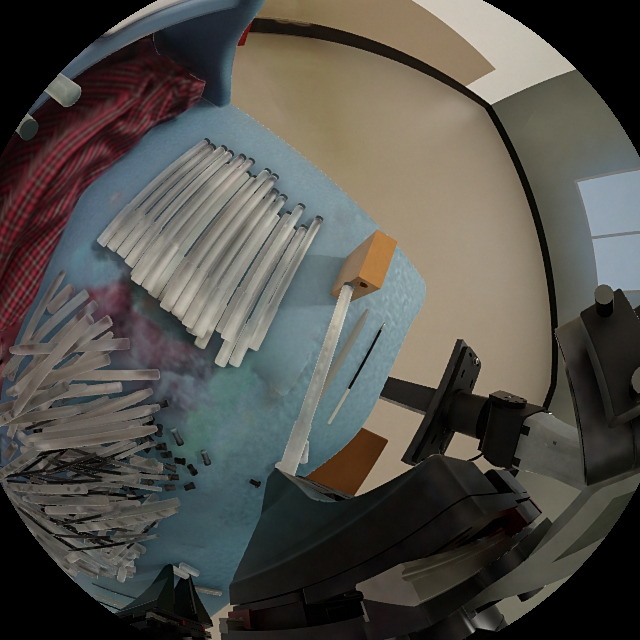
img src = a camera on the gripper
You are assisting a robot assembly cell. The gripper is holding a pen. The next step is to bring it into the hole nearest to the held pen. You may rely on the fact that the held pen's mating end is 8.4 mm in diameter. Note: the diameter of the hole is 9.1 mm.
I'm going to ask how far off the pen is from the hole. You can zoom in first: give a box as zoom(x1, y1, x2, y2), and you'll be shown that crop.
zoom(290, 240, 390, 340)
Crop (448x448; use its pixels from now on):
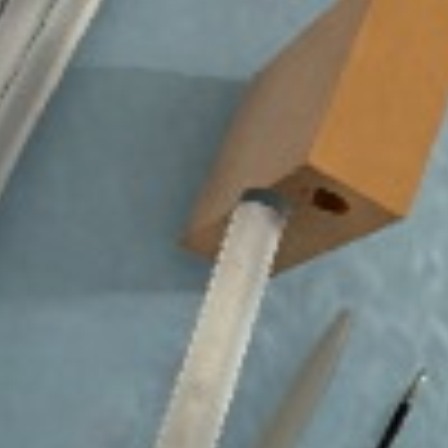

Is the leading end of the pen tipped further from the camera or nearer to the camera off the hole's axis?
further

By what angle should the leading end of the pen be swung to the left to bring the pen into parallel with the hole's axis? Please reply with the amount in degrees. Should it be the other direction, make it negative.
-5

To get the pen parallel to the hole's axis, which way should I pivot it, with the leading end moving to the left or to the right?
right

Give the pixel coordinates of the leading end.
(264, 199)

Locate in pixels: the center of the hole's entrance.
(325, 200)

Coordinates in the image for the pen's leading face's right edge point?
(288, 207)

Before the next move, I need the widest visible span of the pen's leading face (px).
50 px

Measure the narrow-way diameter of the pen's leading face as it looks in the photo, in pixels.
29 px

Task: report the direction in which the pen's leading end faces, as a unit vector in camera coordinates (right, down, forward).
[0.30, -0.85, 0.42]

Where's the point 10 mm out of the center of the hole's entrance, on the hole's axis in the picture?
(305, 249)

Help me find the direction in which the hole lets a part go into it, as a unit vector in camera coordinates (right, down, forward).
[0.40, -0.90, 0.20]

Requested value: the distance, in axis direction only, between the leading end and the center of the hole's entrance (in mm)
6.8 mm

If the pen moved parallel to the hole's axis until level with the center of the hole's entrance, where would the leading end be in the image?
(278, 165)
